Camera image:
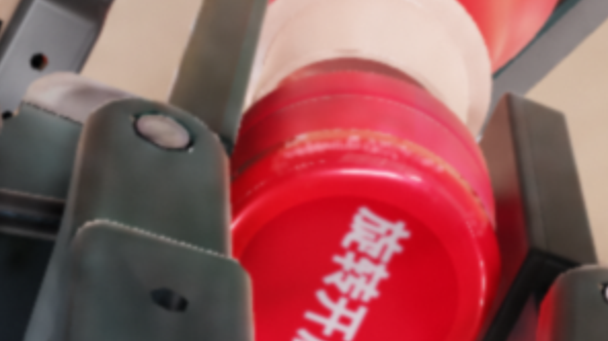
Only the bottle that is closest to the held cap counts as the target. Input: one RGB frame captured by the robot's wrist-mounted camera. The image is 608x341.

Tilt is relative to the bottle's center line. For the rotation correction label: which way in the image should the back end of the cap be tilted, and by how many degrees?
Left, 5°
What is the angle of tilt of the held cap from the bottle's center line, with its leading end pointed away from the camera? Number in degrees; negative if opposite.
+2
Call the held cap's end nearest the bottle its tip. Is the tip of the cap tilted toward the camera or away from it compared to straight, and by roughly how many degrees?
Away from the camera, 2°
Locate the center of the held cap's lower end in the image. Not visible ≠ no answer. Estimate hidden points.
[348, 196]
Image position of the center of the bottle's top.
[350, 153]
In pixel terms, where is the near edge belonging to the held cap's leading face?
[378, 69]
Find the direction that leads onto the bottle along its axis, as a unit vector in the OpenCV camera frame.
[0.18, -0.46, 0.87]
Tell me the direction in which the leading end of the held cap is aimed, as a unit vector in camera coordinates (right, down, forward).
[0.09, -0.45, 0.89]
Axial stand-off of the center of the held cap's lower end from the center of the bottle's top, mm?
9 mm
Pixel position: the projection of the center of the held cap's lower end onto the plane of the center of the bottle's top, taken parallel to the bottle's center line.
[357, 157]
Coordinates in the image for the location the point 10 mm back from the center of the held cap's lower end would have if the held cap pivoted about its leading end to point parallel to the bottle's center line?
[337, 245]
